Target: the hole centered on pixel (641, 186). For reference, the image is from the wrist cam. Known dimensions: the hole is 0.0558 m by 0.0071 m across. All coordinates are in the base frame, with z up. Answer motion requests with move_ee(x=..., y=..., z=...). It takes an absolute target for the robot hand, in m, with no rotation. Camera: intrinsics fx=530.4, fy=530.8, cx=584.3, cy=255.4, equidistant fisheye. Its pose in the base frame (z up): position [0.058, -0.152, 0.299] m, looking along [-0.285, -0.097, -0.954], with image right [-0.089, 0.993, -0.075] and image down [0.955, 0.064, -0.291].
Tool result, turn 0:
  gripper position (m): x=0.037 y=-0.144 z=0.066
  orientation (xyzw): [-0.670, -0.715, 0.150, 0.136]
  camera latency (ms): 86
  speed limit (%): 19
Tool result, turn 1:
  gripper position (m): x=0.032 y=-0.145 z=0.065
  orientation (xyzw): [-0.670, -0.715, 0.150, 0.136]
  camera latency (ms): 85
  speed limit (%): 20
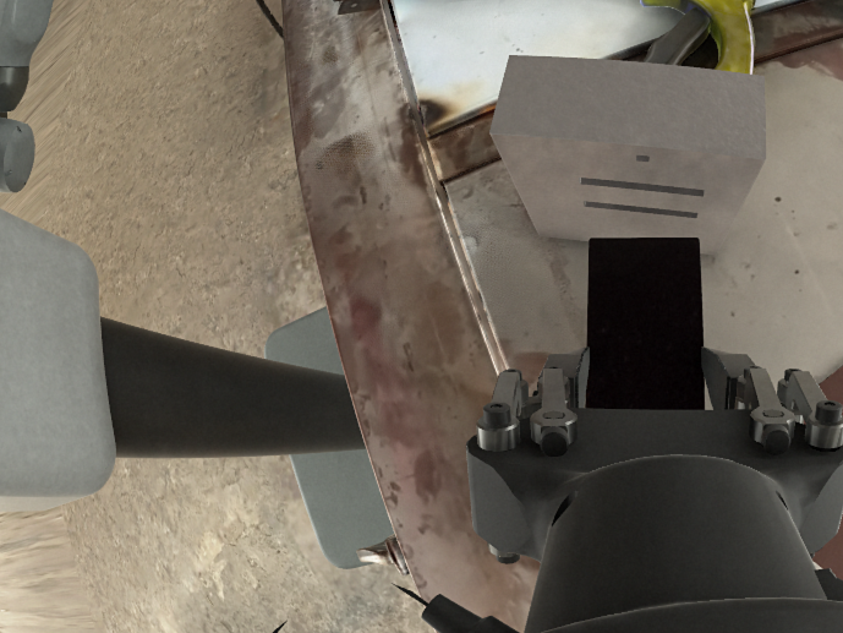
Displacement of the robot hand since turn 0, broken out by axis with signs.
x=-0.005 y=-0.001 z=-0.001
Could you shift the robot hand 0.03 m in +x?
move_ee(x=0.062, y=-0.145, z=0.065)
